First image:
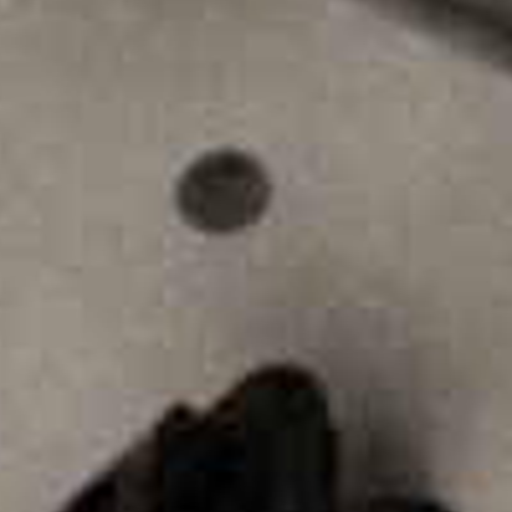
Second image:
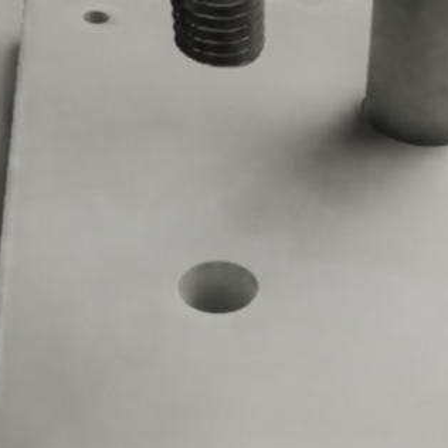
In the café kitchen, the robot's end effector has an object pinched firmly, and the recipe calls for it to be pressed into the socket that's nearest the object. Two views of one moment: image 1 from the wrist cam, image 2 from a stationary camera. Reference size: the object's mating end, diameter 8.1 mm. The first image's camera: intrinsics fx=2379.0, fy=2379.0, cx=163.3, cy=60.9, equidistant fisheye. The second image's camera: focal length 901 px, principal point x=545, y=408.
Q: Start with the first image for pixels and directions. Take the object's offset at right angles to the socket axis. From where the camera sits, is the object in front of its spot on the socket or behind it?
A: behind
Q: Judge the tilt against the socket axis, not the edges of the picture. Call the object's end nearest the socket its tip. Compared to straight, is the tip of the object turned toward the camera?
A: No
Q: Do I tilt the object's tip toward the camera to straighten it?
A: Yes.
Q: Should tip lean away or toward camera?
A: toward
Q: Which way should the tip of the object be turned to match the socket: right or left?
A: Left
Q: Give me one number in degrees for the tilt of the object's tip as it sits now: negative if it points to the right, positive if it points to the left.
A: -5°
